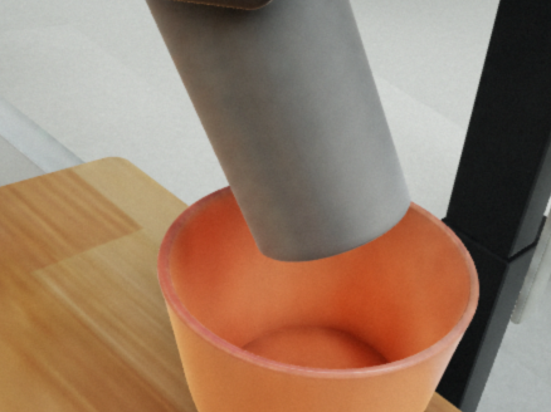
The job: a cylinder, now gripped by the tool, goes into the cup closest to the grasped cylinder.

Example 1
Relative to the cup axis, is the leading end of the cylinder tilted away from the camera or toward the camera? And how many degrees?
toward, 11°

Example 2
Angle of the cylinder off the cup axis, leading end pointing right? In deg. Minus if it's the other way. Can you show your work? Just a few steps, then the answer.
Leading end at (335, 222)
30 mm back along its center line: (270, 50)
If it were straight, that would be at (355, 59)
The difference has a component of 88.2 px left
At about 6.84 px/mm, that's 88.2 / 6.84 = 12.9 mm
Its top leans asin(12.9 / 30) = 25° that way, so its leading end points right
Answer: +25
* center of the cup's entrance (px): (328, 259)
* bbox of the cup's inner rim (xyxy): [168, 178, 468, 367]
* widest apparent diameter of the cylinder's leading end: 160 px
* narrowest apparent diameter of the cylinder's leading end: 60 px
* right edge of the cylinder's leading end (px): (411, 201)
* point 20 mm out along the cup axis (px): (339, 166)
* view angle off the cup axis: 51°
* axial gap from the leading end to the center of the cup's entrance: 8.7 mm
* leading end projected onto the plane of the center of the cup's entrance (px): (331, 260)
